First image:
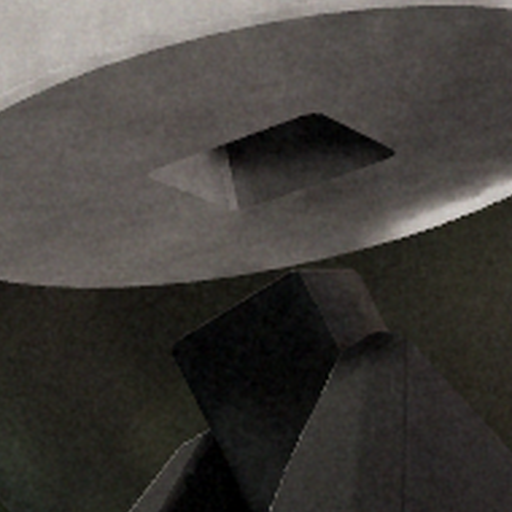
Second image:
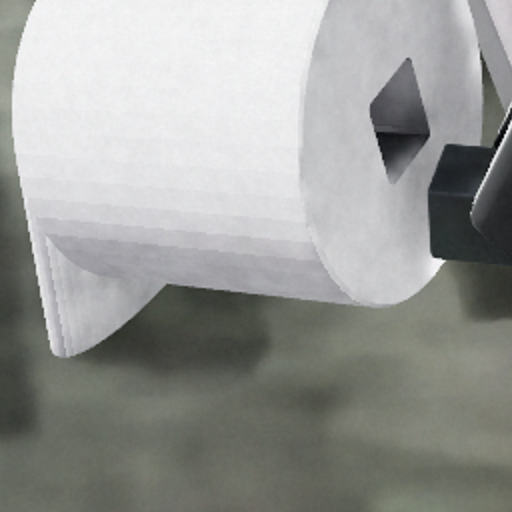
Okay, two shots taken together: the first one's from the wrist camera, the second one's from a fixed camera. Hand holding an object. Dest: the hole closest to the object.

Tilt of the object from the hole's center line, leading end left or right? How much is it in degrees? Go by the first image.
16° left

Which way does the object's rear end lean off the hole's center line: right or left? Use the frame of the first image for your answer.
right

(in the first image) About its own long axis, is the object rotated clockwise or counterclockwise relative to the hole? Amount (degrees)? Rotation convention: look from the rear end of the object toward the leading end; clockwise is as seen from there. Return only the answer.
1° clockwise

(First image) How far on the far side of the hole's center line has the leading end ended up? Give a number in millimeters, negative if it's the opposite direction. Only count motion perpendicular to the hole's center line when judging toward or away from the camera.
8

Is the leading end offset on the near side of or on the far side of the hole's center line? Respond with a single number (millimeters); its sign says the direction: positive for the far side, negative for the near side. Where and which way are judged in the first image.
8

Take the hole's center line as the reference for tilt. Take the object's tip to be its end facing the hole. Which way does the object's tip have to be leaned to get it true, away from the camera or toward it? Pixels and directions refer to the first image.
Away
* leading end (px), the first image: (262, 303)
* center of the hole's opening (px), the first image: (274, 164)
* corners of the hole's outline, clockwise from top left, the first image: (141, 174), (315, 110), (401, 154), (237, 212)
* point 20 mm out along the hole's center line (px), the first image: (344, 501)
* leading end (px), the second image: (436, 200)
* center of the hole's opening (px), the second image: (400, 121)
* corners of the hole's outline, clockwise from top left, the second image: (409, 53), (431, 135), (391, 189), (367, 106)
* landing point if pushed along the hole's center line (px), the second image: (393, 197)
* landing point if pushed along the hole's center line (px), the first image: (244, 215)

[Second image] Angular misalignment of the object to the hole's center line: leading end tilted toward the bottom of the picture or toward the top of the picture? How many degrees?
1° up

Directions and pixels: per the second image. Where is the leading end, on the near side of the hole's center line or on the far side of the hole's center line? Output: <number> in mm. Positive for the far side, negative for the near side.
-1
